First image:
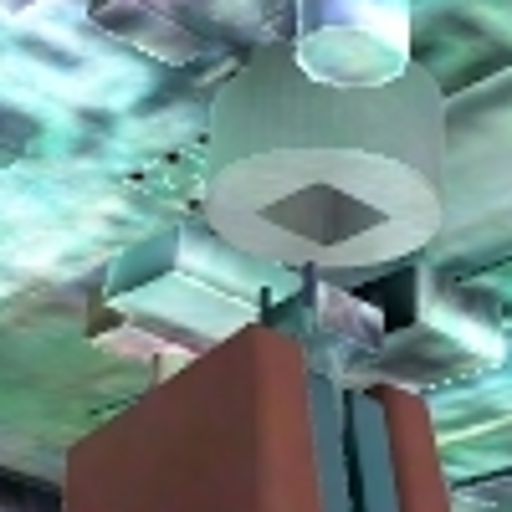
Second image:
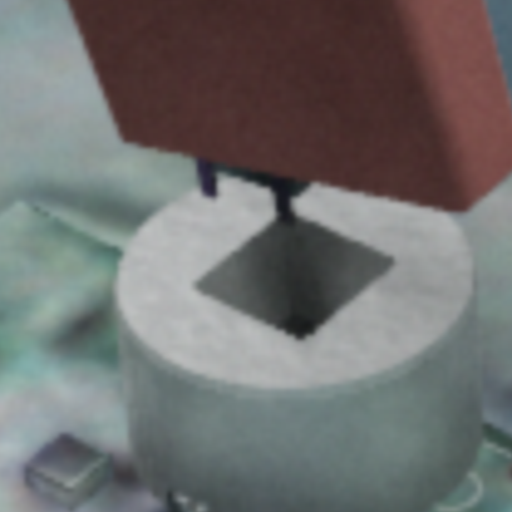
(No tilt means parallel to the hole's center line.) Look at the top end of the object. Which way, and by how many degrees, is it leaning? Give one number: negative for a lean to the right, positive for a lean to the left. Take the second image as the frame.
+4.9°
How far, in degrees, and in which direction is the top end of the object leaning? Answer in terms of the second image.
4.9° to the left
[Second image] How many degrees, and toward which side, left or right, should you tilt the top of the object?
4.9 degrees, right
